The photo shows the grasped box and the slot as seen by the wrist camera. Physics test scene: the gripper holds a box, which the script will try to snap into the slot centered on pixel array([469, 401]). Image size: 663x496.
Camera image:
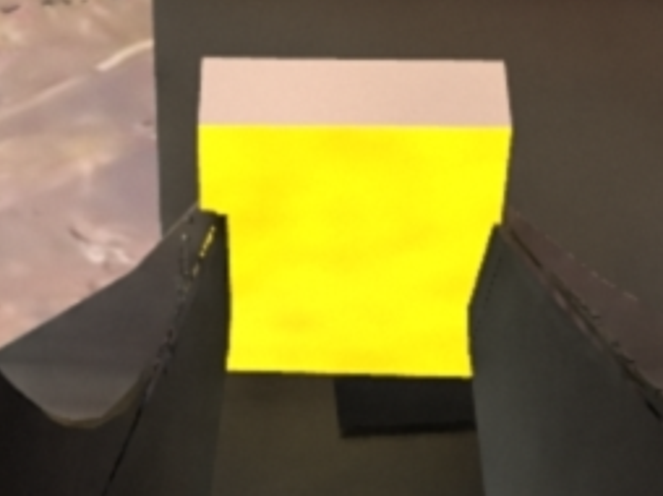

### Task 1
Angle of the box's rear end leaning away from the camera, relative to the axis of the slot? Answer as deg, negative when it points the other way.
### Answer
0

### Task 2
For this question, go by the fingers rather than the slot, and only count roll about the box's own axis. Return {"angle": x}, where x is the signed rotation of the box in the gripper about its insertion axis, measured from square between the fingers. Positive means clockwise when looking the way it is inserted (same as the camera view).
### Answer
{"angle": -2}

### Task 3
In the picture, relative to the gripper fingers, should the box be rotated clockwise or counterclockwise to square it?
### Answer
It should be rotated clockwise.

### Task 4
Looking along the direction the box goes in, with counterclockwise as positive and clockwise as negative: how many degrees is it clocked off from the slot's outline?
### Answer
-5°

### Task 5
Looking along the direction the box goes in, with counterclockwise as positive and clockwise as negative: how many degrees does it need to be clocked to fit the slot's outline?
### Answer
5°

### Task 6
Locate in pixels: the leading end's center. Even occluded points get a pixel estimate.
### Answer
(344, 344)

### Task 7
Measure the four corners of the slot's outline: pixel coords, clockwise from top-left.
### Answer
(332, 377), (590, 366), (604, 424), (339, 438)

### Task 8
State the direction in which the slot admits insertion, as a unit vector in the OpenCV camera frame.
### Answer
[-0.14, 0.53, 0.83]

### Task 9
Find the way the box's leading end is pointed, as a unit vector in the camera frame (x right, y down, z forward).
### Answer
[-0.13, 0.53, 0.84]

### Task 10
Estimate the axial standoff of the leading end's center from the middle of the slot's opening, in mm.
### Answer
8.8

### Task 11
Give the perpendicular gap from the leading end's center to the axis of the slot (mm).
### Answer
19.3
